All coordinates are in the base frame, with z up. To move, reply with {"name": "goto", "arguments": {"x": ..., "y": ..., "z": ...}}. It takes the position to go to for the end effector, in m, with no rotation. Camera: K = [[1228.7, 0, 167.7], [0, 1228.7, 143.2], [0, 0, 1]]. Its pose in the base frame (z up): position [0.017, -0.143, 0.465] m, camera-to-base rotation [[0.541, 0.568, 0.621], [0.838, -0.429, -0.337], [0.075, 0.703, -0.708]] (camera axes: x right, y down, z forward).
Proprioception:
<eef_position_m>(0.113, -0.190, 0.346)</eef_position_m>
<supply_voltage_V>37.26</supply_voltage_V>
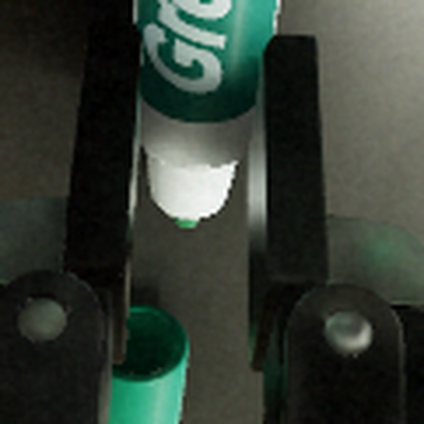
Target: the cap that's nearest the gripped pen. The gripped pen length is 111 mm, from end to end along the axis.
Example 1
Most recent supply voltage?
37.26 V

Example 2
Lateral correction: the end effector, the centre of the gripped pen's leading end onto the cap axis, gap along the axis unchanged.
{"name": "goto", "arguments": {"x": 0.109, "y": -0.195, "z": 0.348}}
